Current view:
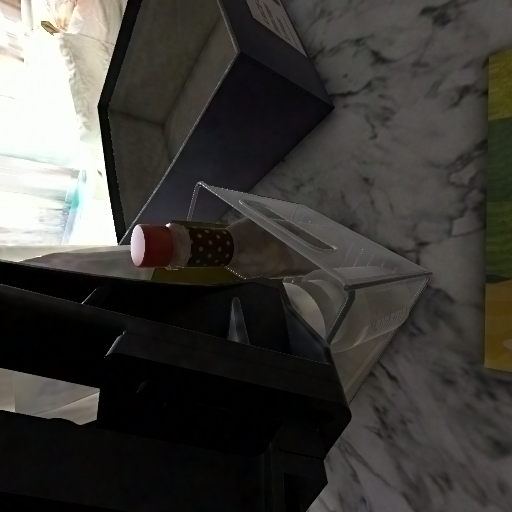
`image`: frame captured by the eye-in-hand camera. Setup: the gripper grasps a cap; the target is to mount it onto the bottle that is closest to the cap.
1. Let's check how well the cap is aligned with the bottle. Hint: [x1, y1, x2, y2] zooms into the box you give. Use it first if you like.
[250, 260, 400, 410]
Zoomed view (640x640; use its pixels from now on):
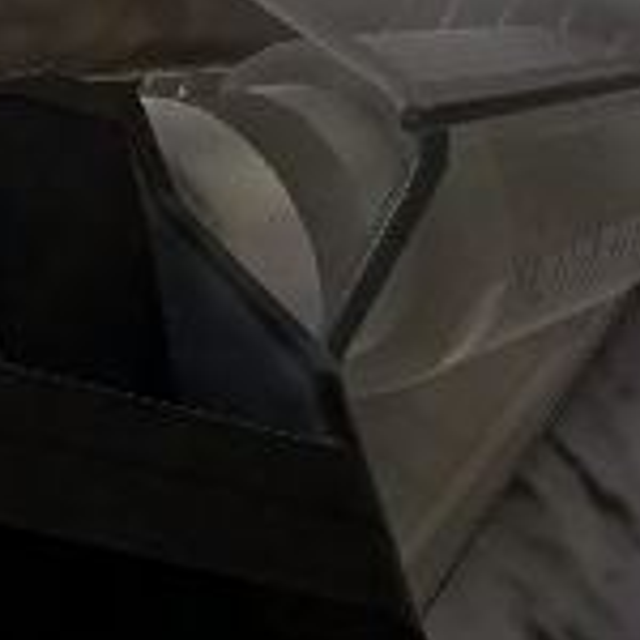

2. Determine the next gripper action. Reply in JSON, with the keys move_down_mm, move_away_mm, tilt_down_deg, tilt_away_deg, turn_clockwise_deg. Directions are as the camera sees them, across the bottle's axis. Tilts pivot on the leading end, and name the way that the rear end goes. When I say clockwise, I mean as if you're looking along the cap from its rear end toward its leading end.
{"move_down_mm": -2.9, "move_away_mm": 0.4, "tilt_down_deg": -4, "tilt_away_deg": 0, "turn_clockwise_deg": 0}
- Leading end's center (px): [168, 274]
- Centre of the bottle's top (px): [241, 232]
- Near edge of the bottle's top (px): [361, 202]
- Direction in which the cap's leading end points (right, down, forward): [0.71, -0.06, 0.70]
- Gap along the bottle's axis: 17.1 mm
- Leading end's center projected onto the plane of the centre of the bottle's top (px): [249, 253]
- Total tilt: 4 degrees
